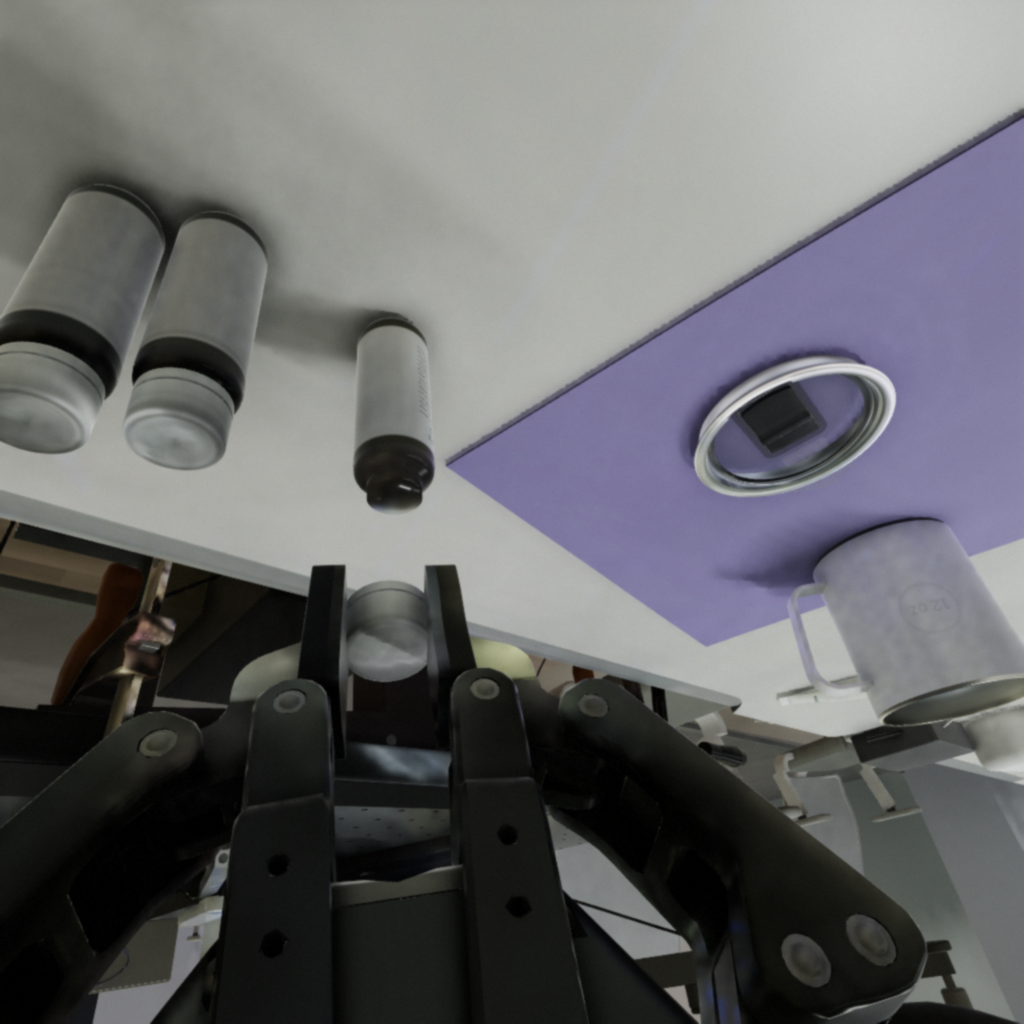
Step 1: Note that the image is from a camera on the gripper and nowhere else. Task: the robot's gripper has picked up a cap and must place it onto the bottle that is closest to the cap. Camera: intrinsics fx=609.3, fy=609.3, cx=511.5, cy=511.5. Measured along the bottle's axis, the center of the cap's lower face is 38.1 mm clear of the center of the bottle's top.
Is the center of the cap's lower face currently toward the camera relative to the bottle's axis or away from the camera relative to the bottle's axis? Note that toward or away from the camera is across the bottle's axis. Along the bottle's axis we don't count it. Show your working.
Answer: Leading end at x=387, y=612, bottle at x=394, y=498
Gap along the axis ≈ 38.1 mm
Pushed straight on, it lands at x=387, y=490
Its miss has a component of 7.8 px toward the camera
Scale that way ≈ 2.09 px/mm
Offset = 7.8 / 2.09 = 3.7 mm
Answer: toward
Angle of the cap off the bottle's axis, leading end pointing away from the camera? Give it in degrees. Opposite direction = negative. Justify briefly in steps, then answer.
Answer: If it were straight, the cap would be seen about 64° from end-on
It's seen about 43° from end-on
Its rear end leans 64 - 43 = 21° toward the camera, so its leading end points away from the camera
Answer: +21
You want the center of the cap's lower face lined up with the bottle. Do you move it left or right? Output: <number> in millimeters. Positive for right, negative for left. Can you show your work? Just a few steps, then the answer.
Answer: Leading end at x=387, y=612, bottle at x=394, y=498
Gap along the axis ≈ 38.1 mm
Pushed straight on, it lands at x=387, y=490
Its miss has a component of 7.5 px left
Scale that way ≈ 3.54 px/mm
Offset = 7.5 / 3.54 = 2.1 mm
Answer: +2.1
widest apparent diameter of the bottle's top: 56 px
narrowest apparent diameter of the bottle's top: 33 px
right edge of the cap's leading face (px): x=430, y=610
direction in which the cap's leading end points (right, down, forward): [-0.18, -0.56, 0.81]
